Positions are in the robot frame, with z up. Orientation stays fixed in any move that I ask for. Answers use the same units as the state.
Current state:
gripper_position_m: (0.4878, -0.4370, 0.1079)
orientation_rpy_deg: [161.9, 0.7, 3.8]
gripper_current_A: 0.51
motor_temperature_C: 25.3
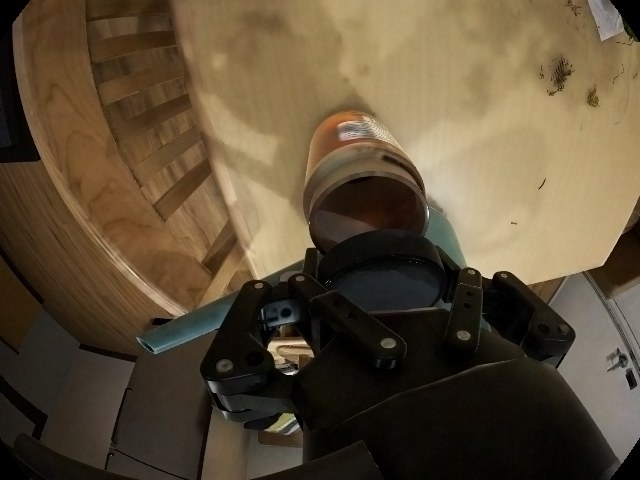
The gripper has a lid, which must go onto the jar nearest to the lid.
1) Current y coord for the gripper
-0.4370
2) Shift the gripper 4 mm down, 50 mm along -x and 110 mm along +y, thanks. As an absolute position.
(0.4378, -0.3270, 0.1039)
